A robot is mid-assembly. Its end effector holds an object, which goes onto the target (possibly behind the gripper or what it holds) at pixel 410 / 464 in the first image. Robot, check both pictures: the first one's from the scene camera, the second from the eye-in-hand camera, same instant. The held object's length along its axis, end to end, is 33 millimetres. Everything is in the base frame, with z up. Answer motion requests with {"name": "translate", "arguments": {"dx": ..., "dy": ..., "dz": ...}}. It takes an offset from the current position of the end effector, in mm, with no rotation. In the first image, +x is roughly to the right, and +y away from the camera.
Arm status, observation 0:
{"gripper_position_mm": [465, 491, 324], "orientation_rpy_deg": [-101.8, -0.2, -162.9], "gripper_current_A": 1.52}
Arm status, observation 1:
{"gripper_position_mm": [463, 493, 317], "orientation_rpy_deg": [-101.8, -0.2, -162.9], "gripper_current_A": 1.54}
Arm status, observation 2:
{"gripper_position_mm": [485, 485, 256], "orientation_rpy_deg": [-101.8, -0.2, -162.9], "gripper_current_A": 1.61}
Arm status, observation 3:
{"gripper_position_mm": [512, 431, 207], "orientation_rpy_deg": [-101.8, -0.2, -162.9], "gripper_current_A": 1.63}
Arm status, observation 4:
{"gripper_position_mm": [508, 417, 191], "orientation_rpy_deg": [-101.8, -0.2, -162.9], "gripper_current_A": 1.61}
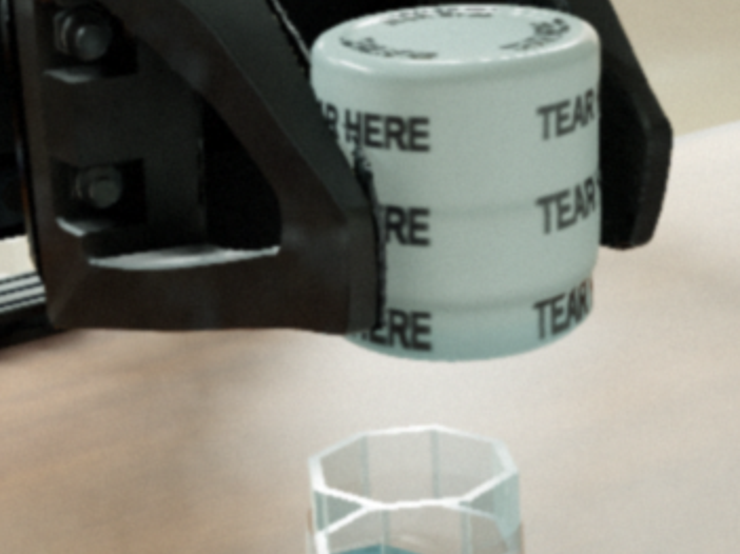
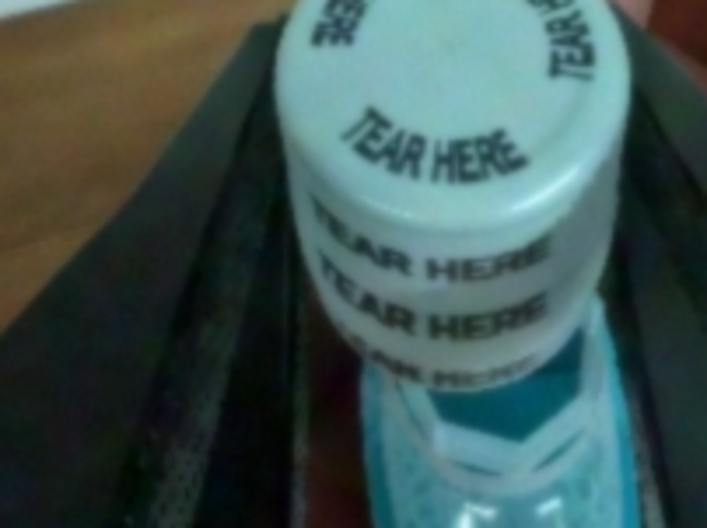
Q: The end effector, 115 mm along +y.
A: {"name": "translate", "arguments": {"dx": 0, "dy": 115, "dz": 0}}
